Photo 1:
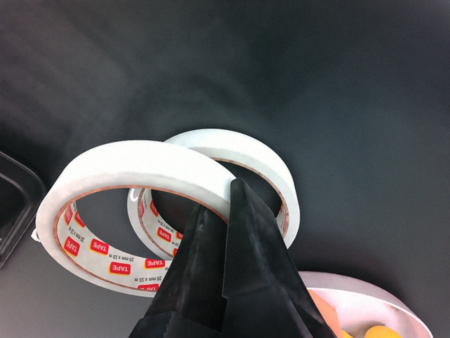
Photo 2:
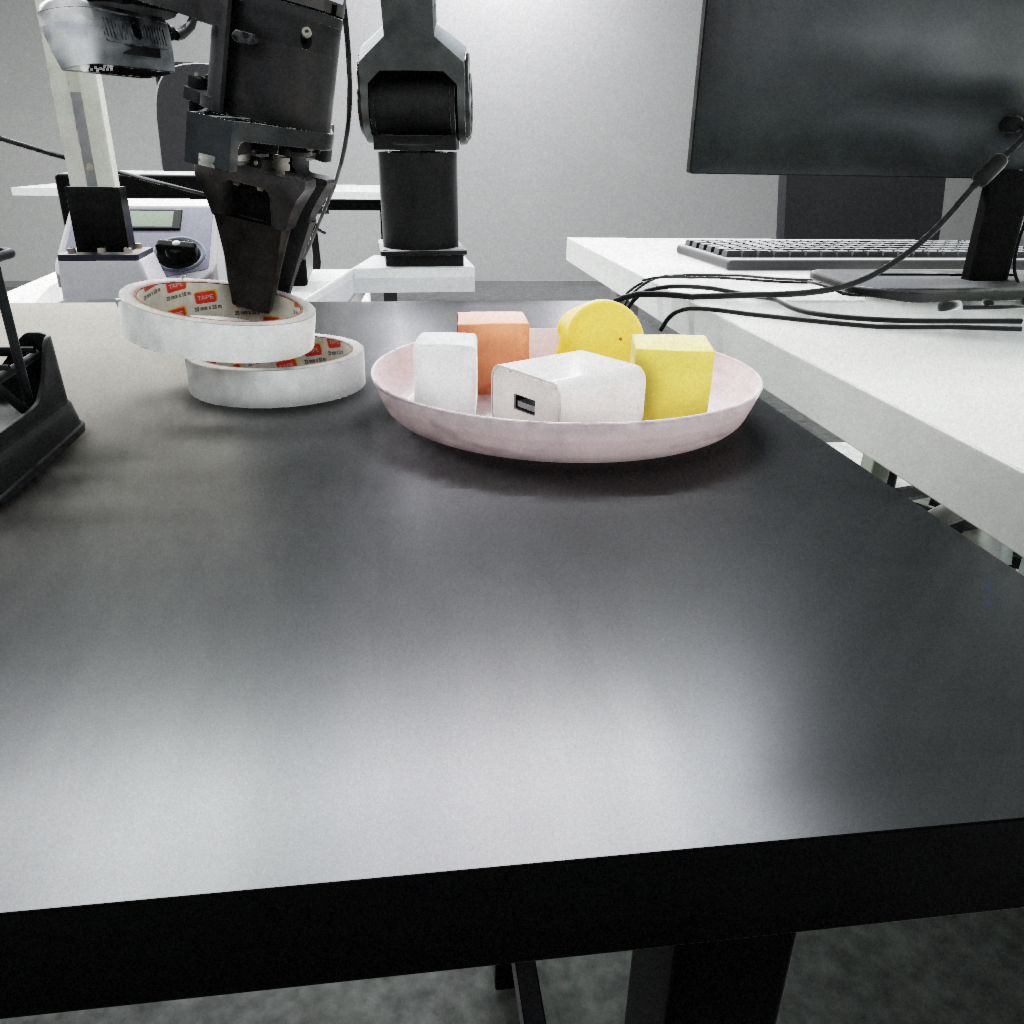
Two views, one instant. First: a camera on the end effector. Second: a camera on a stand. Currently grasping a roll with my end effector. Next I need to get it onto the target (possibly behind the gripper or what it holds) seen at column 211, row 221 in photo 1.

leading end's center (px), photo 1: (158,217)
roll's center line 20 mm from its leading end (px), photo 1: (149,254)
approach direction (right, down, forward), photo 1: [0.08, -0.55, 0.83]
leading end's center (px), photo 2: (220,335)
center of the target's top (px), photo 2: (276,349)
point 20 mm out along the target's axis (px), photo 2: (272,310)
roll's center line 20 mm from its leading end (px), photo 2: (221,296)
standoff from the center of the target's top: 9 mm
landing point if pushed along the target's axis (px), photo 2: (223,354)
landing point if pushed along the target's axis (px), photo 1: (163,205)
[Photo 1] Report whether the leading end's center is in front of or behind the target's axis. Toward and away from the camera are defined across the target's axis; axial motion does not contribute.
in front
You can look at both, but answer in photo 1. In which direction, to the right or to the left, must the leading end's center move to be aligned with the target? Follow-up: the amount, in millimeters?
right, 27 mm
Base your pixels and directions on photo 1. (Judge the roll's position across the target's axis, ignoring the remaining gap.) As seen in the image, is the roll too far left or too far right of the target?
Too far left
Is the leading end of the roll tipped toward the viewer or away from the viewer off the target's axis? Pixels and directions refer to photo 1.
toward
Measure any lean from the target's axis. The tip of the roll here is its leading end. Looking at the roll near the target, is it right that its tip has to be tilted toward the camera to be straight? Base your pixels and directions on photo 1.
No
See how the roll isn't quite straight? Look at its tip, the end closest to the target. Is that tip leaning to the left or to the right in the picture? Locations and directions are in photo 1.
Left
